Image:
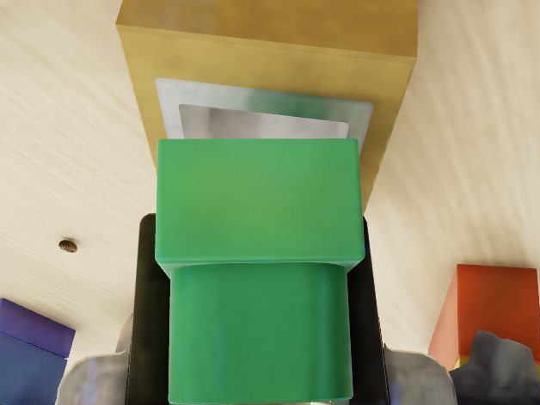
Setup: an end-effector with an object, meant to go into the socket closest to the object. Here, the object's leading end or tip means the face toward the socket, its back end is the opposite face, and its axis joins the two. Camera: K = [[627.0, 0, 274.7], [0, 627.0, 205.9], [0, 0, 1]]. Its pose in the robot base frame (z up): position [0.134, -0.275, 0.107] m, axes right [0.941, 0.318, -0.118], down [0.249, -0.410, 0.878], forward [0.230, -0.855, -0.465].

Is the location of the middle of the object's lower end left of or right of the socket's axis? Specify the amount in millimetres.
1.6 mm left

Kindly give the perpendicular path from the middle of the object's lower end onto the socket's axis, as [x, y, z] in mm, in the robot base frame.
[6.0, -18.6, 0.0]

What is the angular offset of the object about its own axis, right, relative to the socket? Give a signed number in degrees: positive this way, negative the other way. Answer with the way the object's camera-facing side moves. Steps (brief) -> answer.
Across its leading end, its midline runs from (176, 194) to (330, 193)
Matched to the socket, that would run from (177, 195) to (330, 192)
So it's rolled about 2° right
So: +2

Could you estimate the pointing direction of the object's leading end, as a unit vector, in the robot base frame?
[-0.21, 0.18, -0.96]

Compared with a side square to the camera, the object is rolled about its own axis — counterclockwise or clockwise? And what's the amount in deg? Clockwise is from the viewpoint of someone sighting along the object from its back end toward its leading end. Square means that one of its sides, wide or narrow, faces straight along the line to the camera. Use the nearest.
2° clockwise

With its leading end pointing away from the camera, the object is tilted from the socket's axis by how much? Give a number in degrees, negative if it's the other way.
-13

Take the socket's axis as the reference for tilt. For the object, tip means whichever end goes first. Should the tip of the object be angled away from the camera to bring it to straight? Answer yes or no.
yes

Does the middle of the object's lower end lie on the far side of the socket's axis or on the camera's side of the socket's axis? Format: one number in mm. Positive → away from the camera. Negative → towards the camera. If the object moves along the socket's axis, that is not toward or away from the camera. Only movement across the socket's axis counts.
-19.5

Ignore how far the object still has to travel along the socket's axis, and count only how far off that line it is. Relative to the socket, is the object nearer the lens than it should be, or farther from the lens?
Nearer

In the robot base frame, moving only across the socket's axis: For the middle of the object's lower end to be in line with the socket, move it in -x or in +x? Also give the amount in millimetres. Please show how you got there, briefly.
Move right ≈ 1.6 mm, along [0.97, 0.23, 0.00]
Move away from the camera ≈ 19.5 mm, along [0.23, -0.97, 0.00]
x: 1.6 × 0.97 + 19.5 × 0.23 = 6.0 mm
So: 6.0 mm +x
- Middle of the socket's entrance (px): (261, 194)
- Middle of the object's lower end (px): (254, 193)
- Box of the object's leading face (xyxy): [156, 138, 359, 228]
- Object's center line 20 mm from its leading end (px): (255, 292)
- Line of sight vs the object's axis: 74°
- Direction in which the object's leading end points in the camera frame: [-0.02, -0.97, 0.25]
